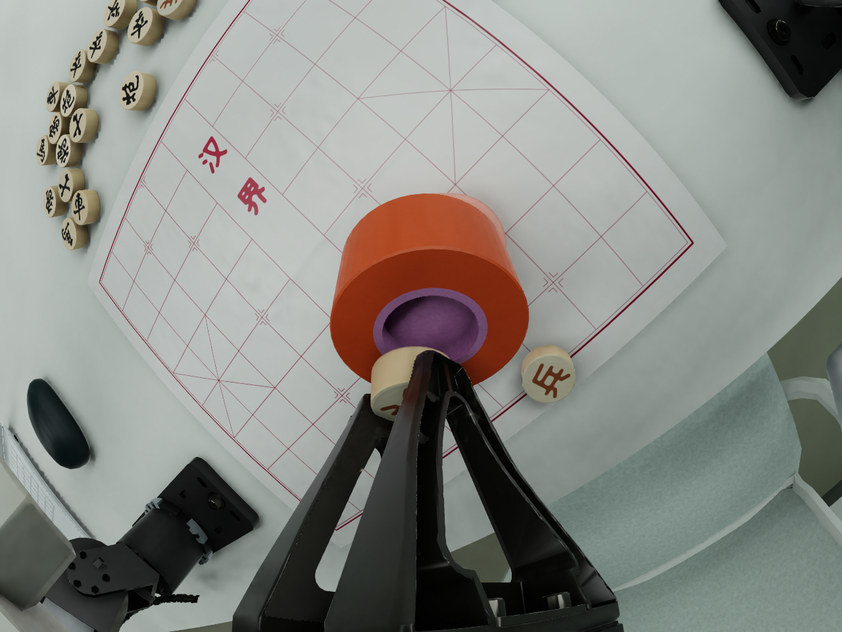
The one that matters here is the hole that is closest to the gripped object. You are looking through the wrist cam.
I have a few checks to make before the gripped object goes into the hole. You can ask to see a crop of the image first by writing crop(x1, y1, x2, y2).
crop(320, 240, 530, 450)
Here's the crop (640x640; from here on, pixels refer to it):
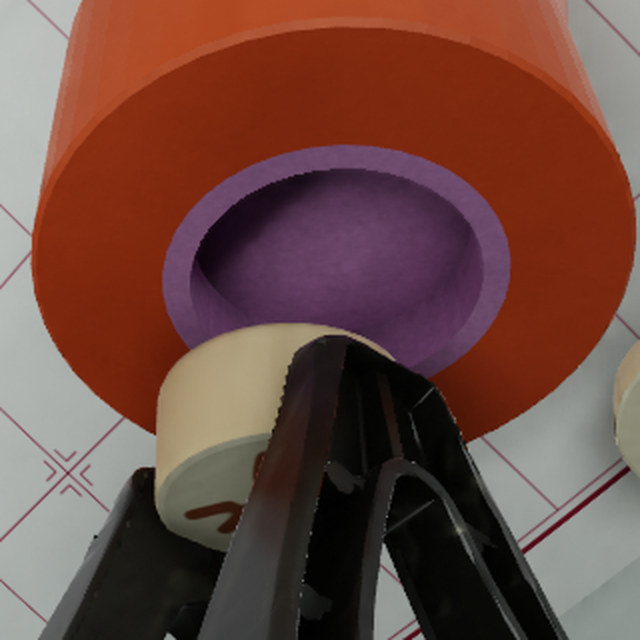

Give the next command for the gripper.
Swing the gripped object's rear end 6 deg closer to the camera, pivoting on its leading end. Shift the gripped object 6 mm right and 11 mm closer to the camera. Then slide it straight in.

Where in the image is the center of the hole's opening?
(337,285)

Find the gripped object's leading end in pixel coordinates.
(284,397)

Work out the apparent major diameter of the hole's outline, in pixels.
294

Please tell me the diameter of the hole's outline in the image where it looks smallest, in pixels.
214

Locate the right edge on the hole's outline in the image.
(483,274)

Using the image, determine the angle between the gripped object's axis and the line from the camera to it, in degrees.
54

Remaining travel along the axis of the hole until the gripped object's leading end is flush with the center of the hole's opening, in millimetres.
3 mm

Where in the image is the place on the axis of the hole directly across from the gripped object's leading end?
(340,309)

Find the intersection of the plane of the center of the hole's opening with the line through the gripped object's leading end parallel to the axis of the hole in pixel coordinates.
(283,373)
